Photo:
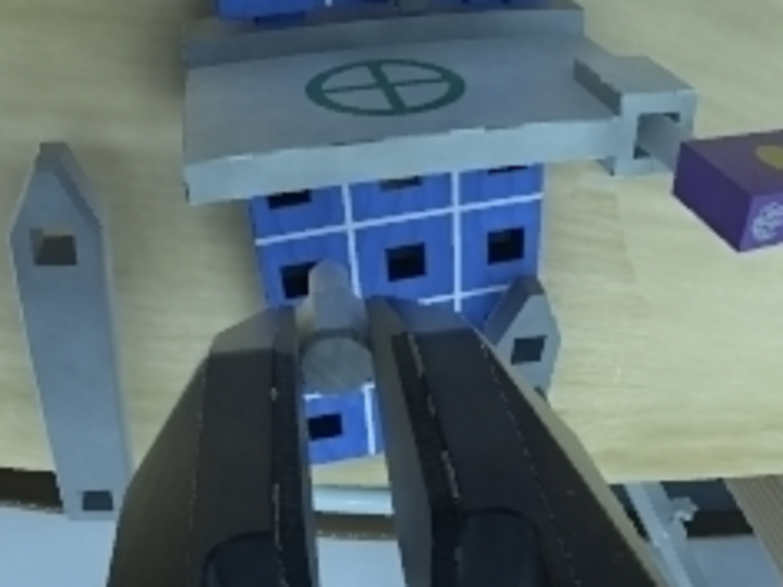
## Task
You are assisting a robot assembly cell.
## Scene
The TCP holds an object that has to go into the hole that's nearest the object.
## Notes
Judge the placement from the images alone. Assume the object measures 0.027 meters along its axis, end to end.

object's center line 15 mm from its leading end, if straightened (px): (342, 327)

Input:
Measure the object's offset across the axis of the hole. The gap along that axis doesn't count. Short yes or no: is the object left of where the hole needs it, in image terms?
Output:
No
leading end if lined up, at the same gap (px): (304, 264)

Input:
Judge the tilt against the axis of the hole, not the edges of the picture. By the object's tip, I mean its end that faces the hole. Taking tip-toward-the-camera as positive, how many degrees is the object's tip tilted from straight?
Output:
-7 degrees
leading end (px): (327, 270)
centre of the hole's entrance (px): (287, 187)

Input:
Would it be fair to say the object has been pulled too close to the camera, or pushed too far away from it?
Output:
pushed

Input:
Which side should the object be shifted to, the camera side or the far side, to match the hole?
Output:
The camera side, 2.2 mm.
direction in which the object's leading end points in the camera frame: [-0.01, -0.51, 0.86]
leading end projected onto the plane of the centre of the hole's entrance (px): (307, 192)
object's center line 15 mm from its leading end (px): (332, 319)
